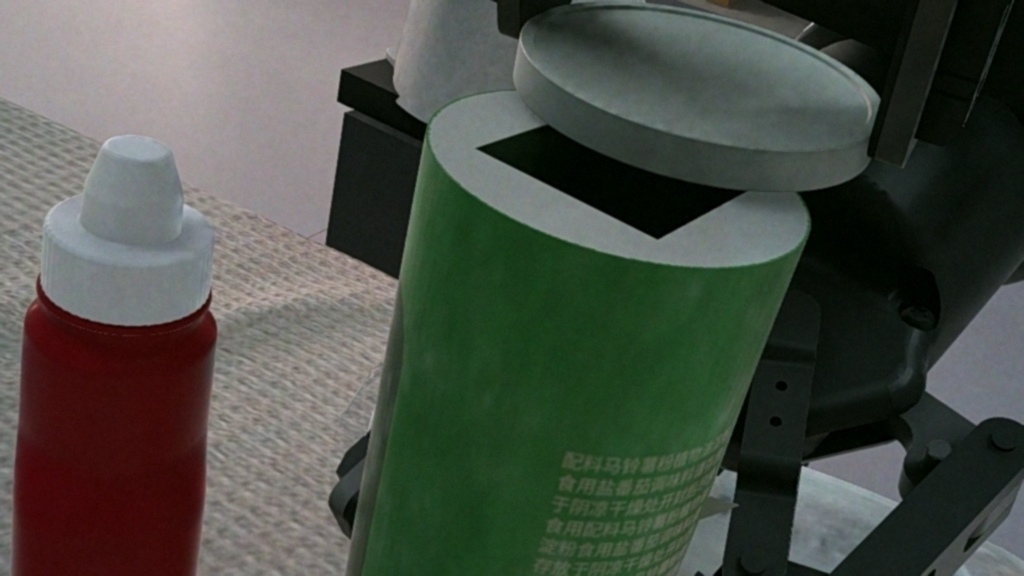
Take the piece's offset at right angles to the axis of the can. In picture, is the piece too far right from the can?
Yes
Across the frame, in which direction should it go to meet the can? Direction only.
left
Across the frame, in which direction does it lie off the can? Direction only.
right
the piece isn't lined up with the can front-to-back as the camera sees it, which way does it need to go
forward, toward the camera
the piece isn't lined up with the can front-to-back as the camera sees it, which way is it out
back, away from the camera
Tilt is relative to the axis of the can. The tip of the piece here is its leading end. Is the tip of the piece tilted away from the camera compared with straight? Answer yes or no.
yes
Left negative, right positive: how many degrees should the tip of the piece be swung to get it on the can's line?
-2°
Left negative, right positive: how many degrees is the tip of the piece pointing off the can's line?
2°
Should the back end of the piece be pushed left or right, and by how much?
Right, 2°
